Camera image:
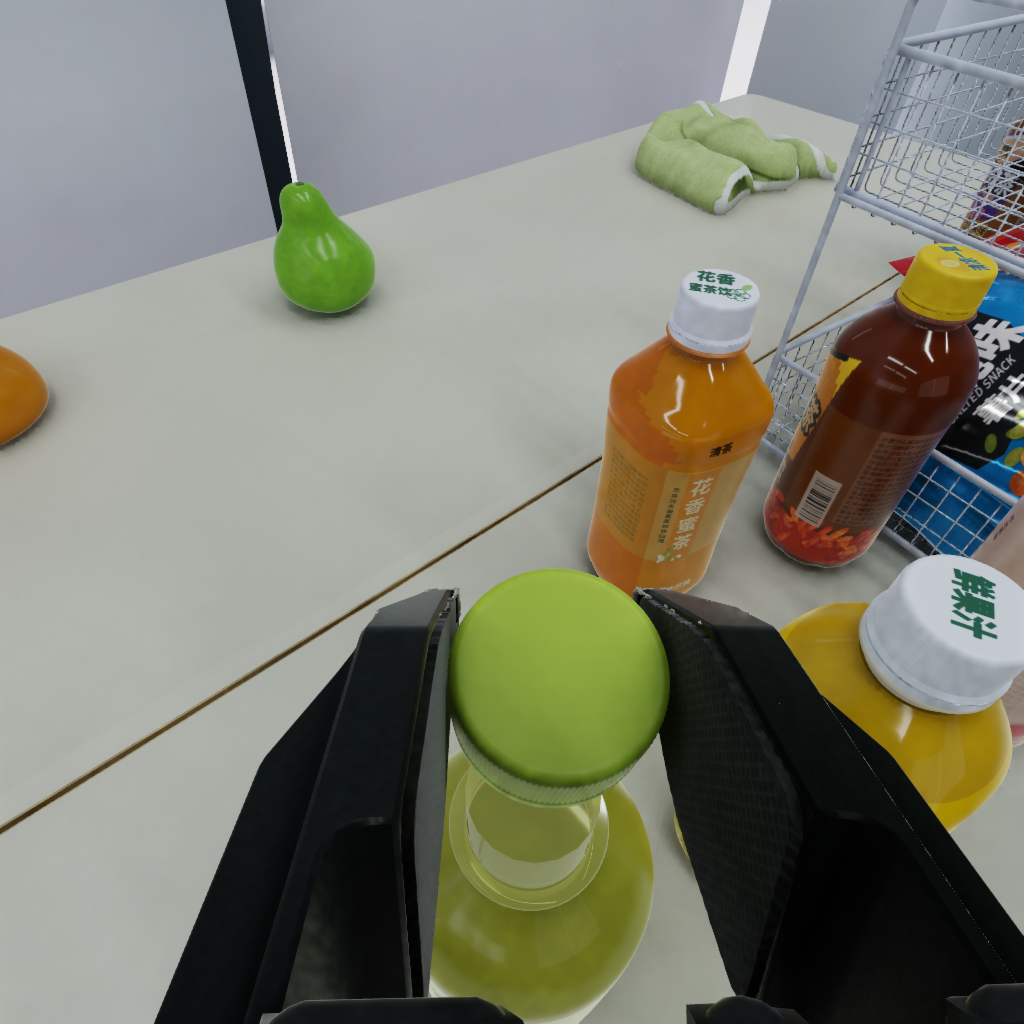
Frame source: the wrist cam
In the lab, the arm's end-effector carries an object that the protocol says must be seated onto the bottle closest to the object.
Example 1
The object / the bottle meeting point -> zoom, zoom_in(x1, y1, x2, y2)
zoom_in(300, 560, 760, 1020)
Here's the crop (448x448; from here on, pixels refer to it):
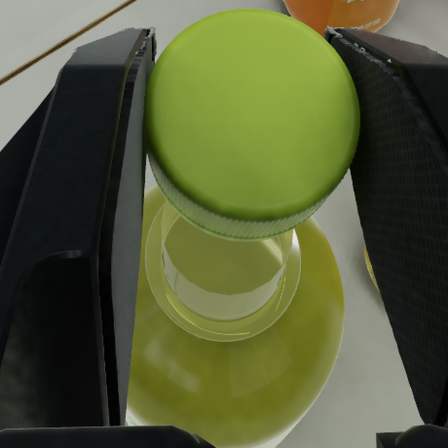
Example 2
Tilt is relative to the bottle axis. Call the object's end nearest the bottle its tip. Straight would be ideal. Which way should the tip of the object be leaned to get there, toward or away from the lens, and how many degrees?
Toward the lens, 11.4°
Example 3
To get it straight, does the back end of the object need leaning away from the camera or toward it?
Away from the camera
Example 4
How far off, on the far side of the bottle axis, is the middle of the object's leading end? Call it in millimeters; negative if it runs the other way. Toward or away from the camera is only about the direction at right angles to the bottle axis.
3.2
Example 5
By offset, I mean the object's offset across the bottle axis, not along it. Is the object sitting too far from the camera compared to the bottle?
Yes
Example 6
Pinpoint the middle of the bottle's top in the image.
(227, 222)
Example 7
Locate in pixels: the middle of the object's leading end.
(242, 139)
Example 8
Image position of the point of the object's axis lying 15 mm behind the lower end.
(250, 110)
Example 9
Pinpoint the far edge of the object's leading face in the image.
(254, 52)
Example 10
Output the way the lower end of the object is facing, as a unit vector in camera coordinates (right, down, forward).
[-0.03, 0.51, 0.86]
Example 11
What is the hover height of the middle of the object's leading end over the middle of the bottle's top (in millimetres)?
26.8 mm
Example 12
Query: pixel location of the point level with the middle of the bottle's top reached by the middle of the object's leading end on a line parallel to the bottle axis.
(233, 205)
